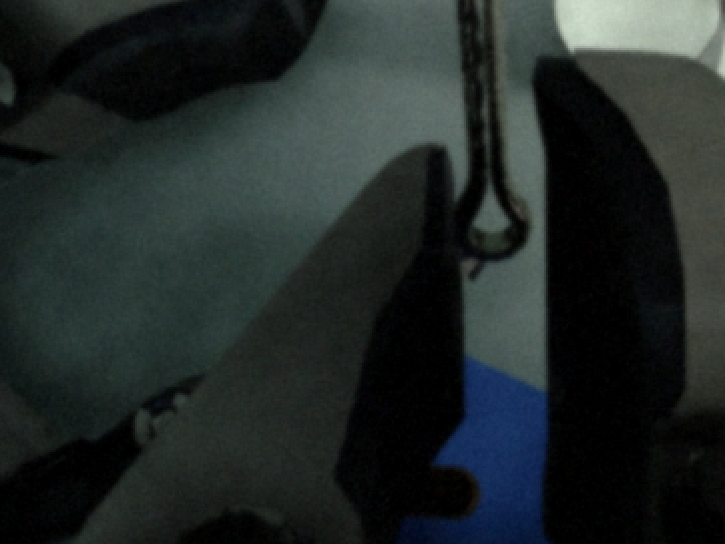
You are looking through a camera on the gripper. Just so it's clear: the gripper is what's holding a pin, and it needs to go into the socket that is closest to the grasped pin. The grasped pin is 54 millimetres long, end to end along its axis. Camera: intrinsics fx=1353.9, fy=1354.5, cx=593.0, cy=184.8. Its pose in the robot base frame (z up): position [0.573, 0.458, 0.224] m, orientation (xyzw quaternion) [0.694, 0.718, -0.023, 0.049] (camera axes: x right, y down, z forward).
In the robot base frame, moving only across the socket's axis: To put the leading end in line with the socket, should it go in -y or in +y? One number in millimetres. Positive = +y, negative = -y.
-3.3
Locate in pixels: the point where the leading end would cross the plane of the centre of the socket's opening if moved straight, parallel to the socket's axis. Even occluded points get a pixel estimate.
(458, 480)
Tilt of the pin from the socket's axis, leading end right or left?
Right
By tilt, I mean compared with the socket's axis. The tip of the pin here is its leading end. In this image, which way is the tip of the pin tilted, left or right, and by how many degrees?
Right, 10 degrees
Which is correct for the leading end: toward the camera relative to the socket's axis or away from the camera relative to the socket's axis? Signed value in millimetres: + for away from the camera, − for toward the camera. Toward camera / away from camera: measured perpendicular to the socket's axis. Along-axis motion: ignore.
2.2
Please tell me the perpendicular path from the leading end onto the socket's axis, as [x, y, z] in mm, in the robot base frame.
[0.7, -3.3, 2.5]
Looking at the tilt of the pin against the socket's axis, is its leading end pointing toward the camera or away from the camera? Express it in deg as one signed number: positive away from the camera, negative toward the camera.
-1
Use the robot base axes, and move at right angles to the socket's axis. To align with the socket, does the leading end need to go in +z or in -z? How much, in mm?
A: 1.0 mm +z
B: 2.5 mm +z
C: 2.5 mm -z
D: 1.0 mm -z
B
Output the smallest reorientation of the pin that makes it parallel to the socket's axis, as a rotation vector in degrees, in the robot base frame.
[-5, 0, -8]
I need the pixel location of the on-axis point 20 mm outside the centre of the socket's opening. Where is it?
(443, 346)
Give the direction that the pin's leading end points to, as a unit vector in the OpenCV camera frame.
[0.00, 0.85, 0.53]
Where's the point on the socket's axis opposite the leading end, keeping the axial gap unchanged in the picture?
(454, 265)
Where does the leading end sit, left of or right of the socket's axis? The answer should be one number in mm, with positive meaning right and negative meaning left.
3.6
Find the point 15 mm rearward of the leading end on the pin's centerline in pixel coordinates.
(486, 122)
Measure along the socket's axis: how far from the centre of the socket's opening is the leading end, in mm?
29.9 mm
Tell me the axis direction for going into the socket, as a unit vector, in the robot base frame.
[0.86, -0.19, -0.48]
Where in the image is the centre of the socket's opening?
(422, 490)
